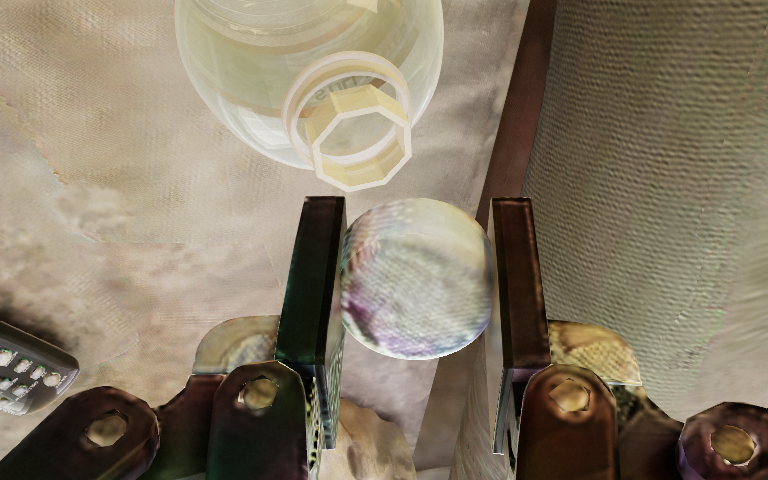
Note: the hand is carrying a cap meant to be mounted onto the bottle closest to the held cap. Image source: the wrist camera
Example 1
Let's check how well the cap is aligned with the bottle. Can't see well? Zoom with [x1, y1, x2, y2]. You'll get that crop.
[200, 50, 540, 390]
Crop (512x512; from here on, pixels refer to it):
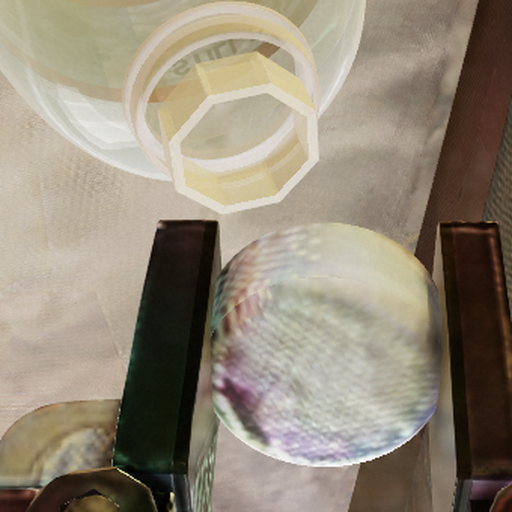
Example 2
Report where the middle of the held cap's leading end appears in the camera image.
(324, 322)
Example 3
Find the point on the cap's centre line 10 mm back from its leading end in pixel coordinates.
(323, 377)
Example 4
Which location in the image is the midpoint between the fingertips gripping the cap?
(325, 278)
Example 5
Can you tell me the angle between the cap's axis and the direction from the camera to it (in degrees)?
36 degrees
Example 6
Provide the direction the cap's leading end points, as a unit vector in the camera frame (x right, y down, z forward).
[0.04, -0.57, 0.82]
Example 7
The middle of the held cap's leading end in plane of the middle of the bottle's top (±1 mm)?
No
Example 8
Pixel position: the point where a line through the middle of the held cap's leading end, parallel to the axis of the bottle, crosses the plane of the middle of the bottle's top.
(248, 140)
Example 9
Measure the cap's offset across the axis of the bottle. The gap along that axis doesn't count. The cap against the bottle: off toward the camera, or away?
toward the camera
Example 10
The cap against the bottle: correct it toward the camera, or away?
away
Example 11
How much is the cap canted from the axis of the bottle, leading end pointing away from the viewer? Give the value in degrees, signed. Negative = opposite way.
+14
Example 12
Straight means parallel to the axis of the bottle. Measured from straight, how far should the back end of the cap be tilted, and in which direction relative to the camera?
14°, away from the camera
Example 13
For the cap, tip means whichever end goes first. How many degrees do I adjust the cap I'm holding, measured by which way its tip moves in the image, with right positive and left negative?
-14°
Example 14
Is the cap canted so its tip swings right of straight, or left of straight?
Right
